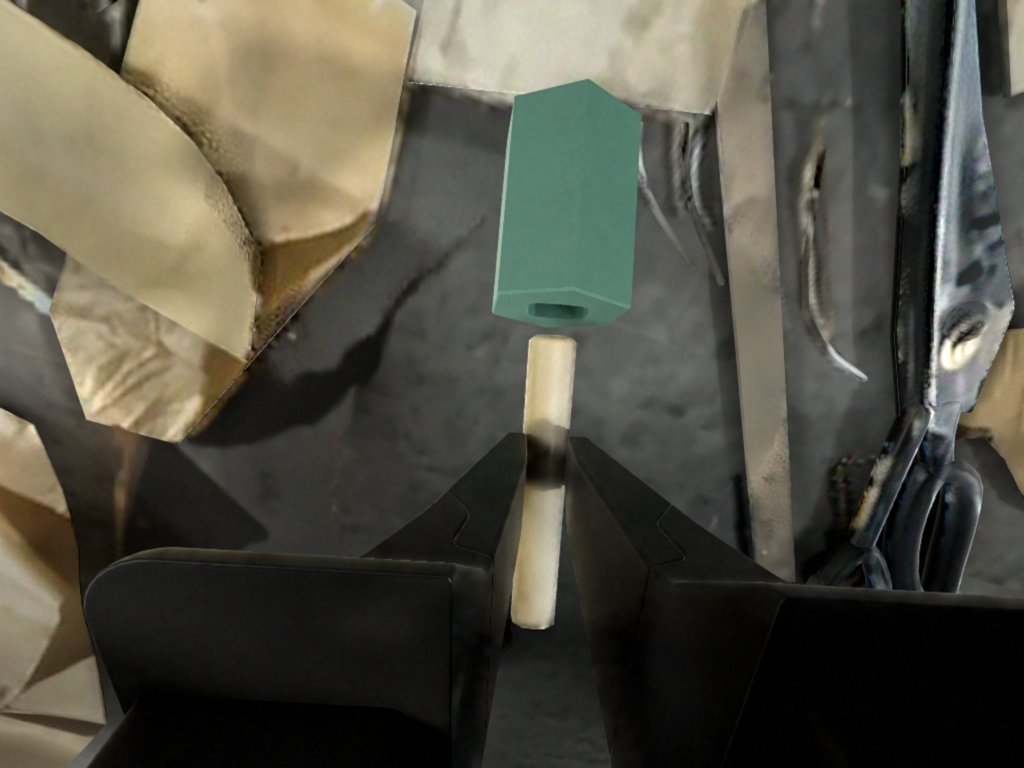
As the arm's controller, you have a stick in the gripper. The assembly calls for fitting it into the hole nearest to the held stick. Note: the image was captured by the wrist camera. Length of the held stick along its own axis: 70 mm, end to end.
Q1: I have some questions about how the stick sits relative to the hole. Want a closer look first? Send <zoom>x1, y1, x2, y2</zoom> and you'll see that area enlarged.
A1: <zoom>430, 280, 680, 530</zoom>
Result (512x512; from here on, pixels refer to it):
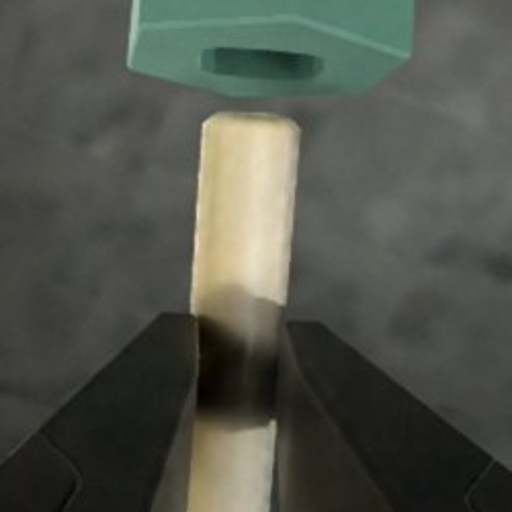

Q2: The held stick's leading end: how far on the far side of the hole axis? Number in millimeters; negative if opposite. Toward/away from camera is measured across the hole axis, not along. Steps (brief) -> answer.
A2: Leading end at [252, 114], hole at [260, 64]
Gap along the axis ≈ 3.9 mm
Pushed straight in, it lands at [255, 80]
Its miss has a component of 15.5 px to the far side
Scale that way ≈ 2.43 px/mm
Offset = 15.5 / 2.43 = 6.4 mm
So: 6.4

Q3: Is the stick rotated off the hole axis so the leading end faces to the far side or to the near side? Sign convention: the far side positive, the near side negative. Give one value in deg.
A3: -16

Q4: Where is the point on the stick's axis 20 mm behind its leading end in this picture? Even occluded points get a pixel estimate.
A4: [239, 291]

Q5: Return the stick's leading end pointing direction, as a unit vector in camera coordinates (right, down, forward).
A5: [0.06, -0.99, -0.16]

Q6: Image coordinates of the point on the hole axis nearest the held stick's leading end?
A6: [257, 101]

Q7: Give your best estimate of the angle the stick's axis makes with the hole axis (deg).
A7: 16
